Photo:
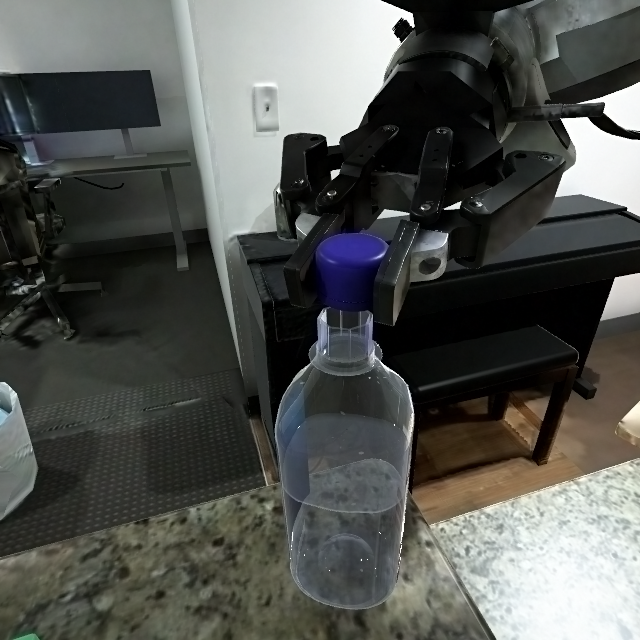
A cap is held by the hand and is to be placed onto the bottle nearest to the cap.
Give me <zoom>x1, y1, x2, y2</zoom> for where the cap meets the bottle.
<zoom>280, 220, 420, 360</zoom>
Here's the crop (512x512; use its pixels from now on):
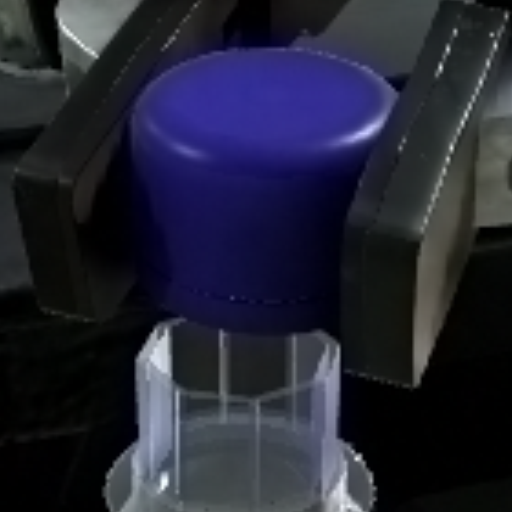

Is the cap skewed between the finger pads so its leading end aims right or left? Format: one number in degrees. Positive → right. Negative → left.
-1

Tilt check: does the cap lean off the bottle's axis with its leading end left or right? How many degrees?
Left, 1 degree

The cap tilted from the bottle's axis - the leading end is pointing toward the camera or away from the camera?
Away

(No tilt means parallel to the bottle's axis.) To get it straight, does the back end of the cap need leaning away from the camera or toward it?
Away from the camera

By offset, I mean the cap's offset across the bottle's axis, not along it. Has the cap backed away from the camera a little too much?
No

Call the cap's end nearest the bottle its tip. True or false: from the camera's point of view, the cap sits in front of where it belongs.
True

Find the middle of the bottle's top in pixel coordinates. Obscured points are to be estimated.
(238, 351)

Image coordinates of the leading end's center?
(265, 263)

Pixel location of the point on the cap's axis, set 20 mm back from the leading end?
(270, 98)

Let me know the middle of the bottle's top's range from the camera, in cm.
18.2 cm

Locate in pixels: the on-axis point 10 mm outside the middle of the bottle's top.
(239, 274)

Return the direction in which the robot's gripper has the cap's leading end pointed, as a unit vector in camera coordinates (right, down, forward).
[0.02, 0.82, 0.58]

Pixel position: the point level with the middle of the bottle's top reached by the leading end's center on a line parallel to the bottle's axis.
(264, 362)

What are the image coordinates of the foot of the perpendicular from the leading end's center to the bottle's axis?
(239, 253)

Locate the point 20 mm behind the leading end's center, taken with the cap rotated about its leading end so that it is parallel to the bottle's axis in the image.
(267, 91)
